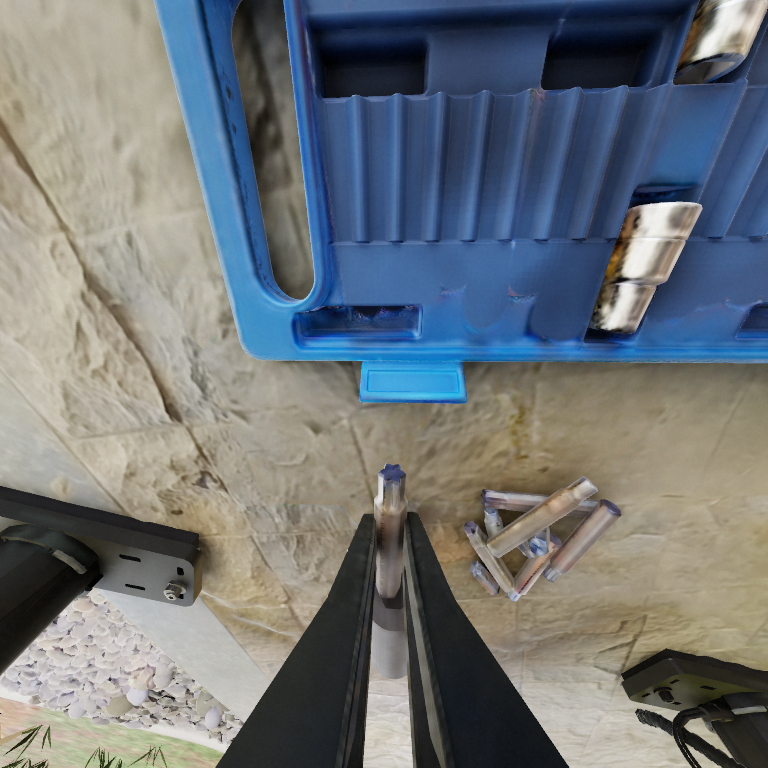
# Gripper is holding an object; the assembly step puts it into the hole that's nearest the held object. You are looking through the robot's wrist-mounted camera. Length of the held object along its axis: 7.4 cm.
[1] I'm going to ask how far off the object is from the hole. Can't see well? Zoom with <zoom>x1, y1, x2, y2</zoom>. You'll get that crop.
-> <zoom>340, 520, 460, 640</zoom>
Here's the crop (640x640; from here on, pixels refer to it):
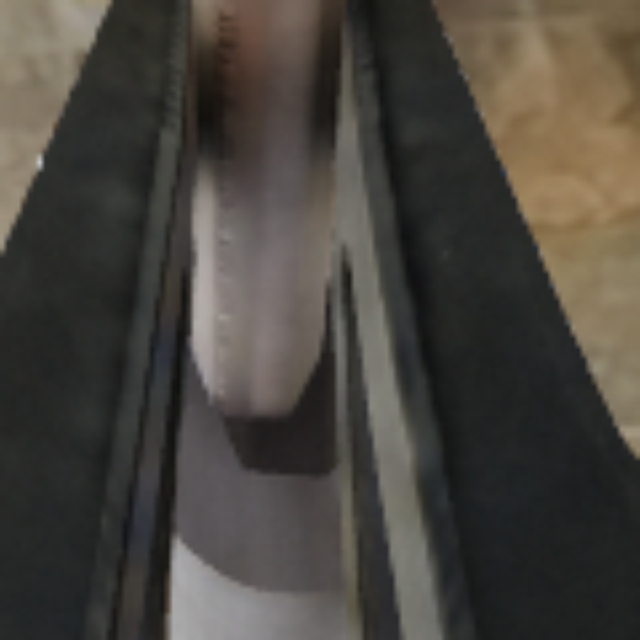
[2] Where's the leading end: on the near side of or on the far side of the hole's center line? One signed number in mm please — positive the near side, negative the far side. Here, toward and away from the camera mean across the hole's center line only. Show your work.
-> Leading end at [254, 350], hole at [289, 383]
Gap along the axis ≈ 0.8 mm
Pushed straight in, it lands at [254, 356]
Its miss has a component of 25.9 px to the far side
Scale that way ≈ 13.92 px/mm
Offset = 25.9 / 13.92 = 1.9 mm
So: -1.9
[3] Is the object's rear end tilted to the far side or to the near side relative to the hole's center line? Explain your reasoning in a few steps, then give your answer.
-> Leading end at [254, 350]
30 mm back along its center line: [262, 163]
If it were straight, that would be at [254, 118]
The difference has a component of 43.9 px to the near side
At about 13.71 px/mm, that's 43.9 / 13.71 = 3.2 mm
Its rear end leans asin(3.2 / 30) = 6° that way, so its leading end points to the far side
So: near side
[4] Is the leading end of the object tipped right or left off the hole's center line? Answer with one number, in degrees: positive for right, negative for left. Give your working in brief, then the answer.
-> Leading end at [254, 350]
30 mm back along its center line: [262, 163]
If it were straight, that would be at [254, 118]
The difference has a component of 9.0 px right
At about 13.7 px/mm, that's 9.0 / 13.7 = 0.7 mm
Its rear end leans asin(0.7 / 30) = 1° that way, so its leading end points left
So: -1
